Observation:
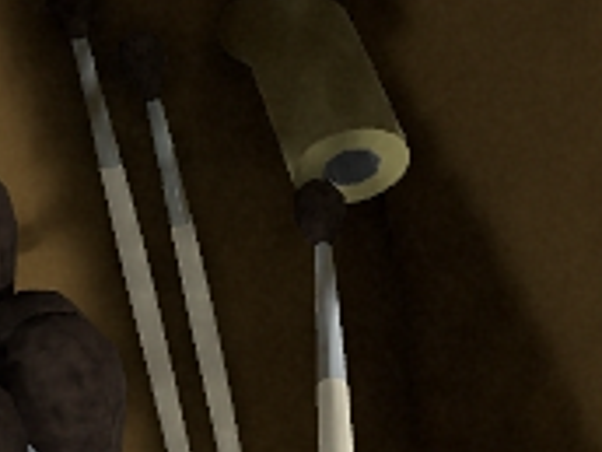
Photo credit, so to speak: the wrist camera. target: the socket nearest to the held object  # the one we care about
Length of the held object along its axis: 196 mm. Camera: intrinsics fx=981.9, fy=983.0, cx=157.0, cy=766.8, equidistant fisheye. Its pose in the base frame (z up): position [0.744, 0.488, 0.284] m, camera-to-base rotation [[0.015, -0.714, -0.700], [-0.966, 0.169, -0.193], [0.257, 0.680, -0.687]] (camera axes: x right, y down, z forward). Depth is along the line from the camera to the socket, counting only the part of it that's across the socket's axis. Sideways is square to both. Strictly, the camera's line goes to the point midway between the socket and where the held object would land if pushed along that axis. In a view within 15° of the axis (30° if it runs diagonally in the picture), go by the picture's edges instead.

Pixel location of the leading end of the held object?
(317, 187)
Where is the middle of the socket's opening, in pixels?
(352, 167)
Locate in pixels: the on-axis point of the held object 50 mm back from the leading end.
(330, 354)
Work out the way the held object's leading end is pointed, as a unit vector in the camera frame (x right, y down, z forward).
[0.03, -0.98, 0.19]
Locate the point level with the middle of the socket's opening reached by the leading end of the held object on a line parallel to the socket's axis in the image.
(313, 175)
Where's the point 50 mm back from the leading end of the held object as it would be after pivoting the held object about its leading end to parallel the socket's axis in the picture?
(377, 364)
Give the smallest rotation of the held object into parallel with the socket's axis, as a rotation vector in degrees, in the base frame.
[11, -3, 8]
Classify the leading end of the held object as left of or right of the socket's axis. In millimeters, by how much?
Left, 9 mm
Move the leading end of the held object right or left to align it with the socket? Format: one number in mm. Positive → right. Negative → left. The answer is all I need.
9
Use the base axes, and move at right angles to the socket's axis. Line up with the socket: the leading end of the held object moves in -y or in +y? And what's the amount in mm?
-y, 9 mm
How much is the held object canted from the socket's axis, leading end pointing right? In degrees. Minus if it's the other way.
10
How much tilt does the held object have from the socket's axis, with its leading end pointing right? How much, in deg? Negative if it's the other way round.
10
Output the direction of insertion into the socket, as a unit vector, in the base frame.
[0.62, 0.00, -0.78]
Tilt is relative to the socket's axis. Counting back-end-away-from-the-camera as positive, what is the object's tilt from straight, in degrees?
-10 degrees
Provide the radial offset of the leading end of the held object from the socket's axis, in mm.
9 mm
